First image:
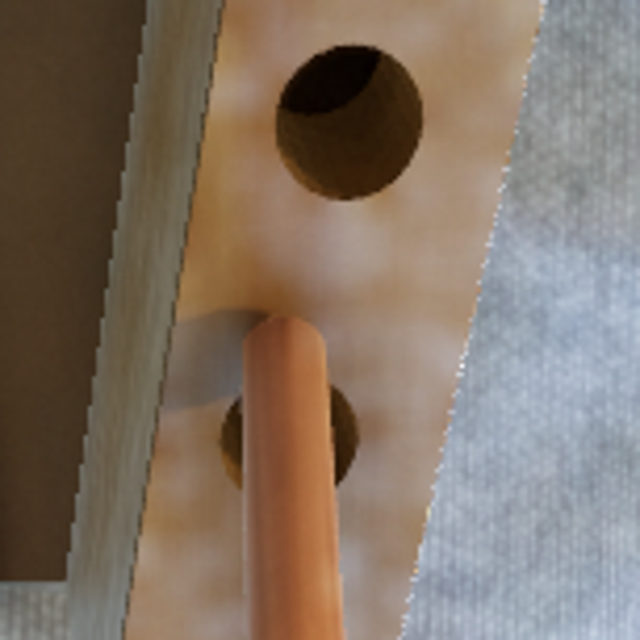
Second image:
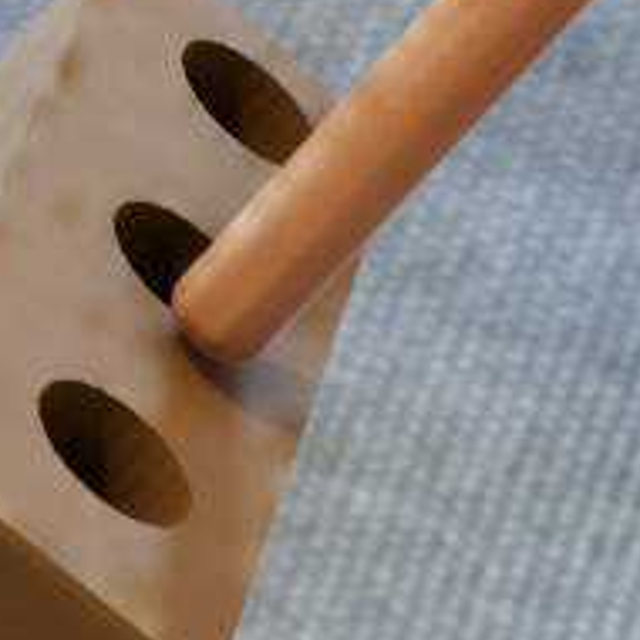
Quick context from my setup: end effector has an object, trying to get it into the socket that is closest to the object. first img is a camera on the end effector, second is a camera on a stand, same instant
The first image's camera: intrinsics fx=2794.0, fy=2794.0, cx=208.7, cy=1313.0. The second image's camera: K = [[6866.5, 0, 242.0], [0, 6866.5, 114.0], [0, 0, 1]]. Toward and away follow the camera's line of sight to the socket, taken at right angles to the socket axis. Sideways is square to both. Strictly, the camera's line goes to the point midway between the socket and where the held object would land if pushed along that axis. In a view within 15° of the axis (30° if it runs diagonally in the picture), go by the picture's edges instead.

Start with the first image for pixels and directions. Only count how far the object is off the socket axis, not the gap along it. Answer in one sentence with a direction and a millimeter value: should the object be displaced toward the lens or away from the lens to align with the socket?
It should be displaced 7.0 mm away from the lens.
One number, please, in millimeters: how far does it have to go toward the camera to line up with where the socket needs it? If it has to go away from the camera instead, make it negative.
-7.0 mm
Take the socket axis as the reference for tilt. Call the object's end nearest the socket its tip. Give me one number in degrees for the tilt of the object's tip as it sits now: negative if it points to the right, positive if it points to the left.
-9°
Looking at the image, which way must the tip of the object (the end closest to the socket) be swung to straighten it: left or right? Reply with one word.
left
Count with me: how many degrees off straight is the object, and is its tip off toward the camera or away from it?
13 degrees, toward the camera.
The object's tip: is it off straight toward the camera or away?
Toward, by 13°.
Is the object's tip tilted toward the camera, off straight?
Yes.
